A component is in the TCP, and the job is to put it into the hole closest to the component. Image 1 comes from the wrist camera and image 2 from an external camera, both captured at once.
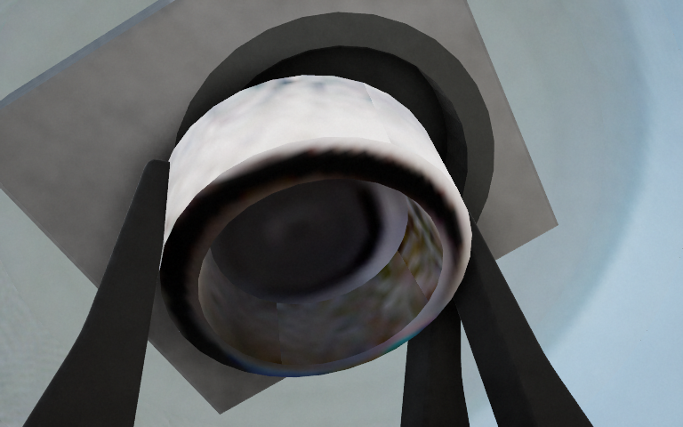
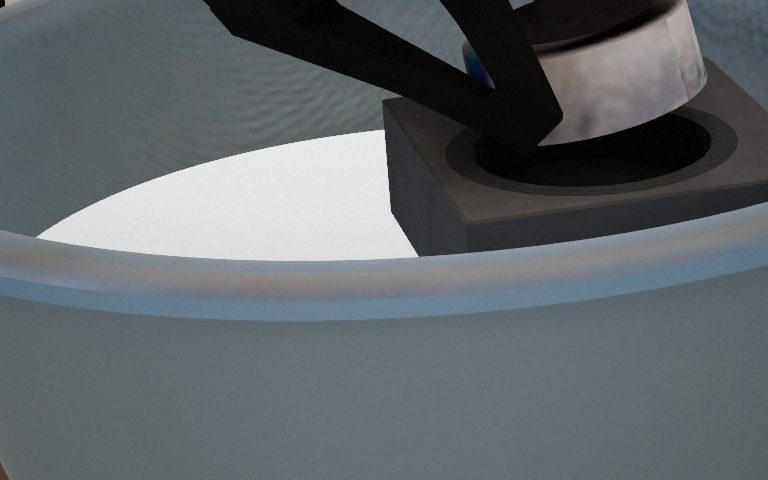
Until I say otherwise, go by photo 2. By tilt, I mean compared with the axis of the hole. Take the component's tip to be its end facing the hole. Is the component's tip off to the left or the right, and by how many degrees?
The right, 10°
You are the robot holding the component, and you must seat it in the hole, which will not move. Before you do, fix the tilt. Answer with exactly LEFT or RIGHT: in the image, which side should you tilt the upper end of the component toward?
RIGHT
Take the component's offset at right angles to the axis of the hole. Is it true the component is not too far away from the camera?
No
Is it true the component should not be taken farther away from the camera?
Yes
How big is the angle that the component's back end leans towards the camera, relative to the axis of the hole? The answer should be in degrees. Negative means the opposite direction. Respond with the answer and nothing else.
-1
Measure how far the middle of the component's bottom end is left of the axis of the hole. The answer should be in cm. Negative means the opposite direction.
-0.07
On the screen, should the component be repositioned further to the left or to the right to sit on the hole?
It should be repositioned further to the left.
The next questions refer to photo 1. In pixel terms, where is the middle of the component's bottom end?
[305, 207]
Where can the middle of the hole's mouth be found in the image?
[339, 182]
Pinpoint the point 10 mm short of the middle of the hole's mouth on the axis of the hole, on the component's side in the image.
[348, 202]
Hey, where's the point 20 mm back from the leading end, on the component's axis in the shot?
[323, 275]
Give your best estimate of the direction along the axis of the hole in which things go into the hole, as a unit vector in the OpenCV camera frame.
[-0.18, -0.44, 0.88]
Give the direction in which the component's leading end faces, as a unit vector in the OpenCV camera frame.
[-0.20, -0.59, 0.79]
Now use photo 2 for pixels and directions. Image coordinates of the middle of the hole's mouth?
[590, 145]
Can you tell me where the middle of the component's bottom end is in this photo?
[591, 101]
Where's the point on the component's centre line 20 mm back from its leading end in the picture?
[572, 21]
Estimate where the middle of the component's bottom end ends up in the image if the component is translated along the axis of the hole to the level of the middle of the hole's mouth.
[593, 133]
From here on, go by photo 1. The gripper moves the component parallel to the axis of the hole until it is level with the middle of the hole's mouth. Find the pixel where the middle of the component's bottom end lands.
[300, 191]
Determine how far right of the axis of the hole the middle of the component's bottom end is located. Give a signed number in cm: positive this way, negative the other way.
-0.85
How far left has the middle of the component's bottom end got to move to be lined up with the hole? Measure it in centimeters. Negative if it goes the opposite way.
-0.85
